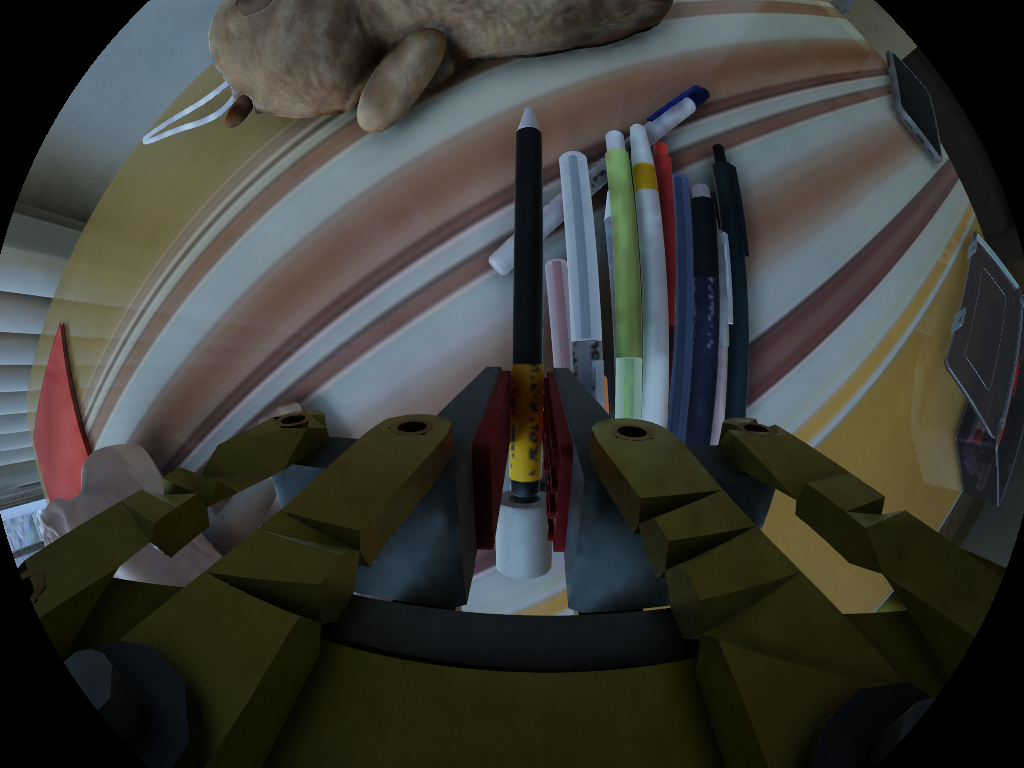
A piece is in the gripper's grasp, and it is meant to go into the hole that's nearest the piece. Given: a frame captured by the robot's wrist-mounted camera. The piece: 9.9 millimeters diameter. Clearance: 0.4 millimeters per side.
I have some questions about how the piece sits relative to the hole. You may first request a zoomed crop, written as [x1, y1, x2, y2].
[440, 430, 600, 590]
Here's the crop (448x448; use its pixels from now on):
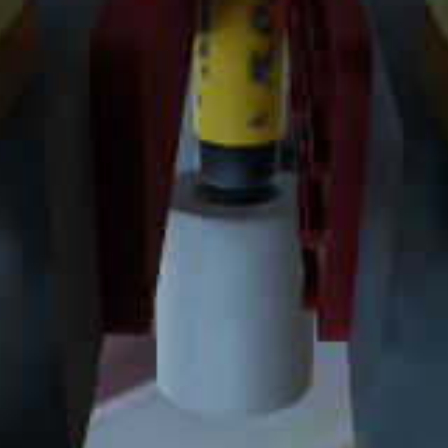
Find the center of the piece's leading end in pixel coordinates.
(237, 178)
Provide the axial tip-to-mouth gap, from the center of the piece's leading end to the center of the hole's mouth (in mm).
4.7
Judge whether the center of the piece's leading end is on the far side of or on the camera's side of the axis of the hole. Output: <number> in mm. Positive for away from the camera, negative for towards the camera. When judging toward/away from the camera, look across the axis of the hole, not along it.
-8.9
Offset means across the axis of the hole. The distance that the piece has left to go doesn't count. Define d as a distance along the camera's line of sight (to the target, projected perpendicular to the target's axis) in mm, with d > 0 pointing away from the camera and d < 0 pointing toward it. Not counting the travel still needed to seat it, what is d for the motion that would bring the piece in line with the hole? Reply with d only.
8.9
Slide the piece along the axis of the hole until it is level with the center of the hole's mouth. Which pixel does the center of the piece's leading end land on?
(237, 216)
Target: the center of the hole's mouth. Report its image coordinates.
(235, 191)
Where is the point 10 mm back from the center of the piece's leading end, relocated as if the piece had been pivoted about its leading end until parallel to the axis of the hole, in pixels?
(238, 93)
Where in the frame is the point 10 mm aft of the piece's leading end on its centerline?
(239, 93)
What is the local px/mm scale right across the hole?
8.2
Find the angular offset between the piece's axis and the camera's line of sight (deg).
70.5
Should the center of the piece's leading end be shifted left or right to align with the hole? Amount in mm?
0.2 mm left
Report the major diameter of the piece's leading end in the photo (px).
80
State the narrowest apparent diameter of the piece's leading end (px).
26
